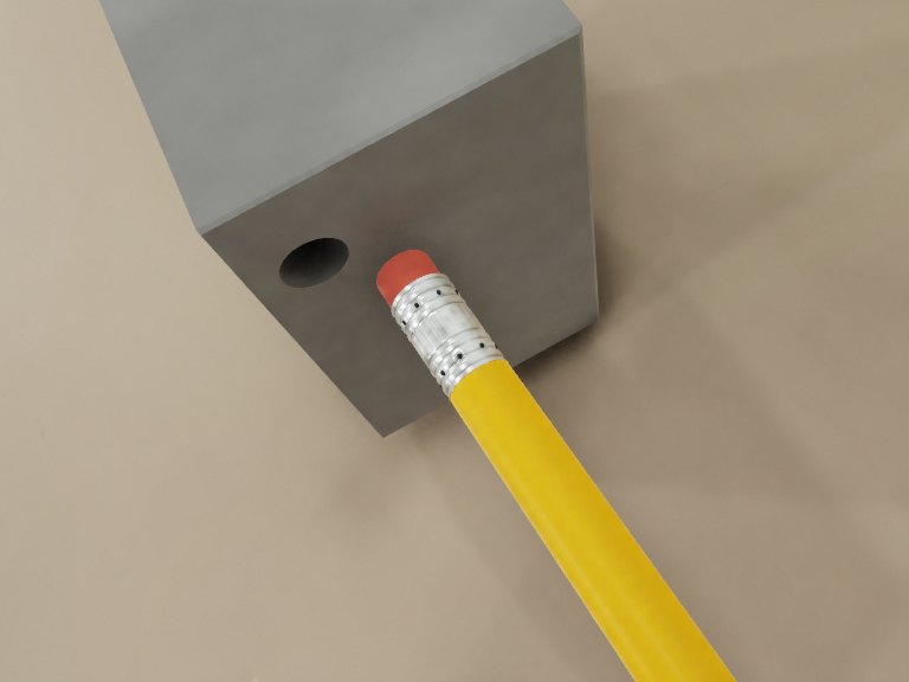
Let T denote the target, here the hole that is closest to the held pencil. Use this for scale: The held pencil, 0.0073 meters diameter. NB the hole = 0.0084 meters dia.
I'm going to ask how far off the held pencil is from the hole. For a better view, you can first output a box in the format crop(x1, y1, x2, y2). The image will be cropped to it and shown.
crop(190, 100, 680, 590)
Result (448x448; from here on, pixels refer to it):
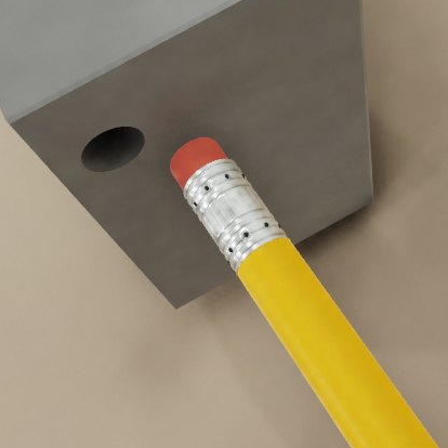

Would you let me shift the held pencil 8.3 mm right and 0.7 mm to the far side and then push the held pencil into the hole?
Not yet. That move goes the wrong way. Tilt the held pencil's back end 5° left, pivoting on its leading end. Move the held pencil 8.3 mm left and 0.7 mm to the far side. Then guide it straight in.
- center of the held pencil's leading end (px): (191, 154)
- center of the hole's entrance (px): (113, 149)
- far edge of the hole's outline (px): (123, 165)
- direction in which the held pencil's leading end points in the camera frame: [-0.51, -0.74, 0.43]
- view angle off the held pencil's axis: 58°
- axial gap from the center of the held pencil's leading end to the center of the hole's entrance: 6.3 mm
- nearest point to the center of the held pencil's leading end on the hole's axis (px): (132, 188)
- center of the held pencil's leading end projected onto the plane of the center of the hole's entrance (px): (171, 116)
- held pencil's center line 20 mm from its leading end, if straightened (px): (266, 289)
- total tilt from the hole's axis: 5°
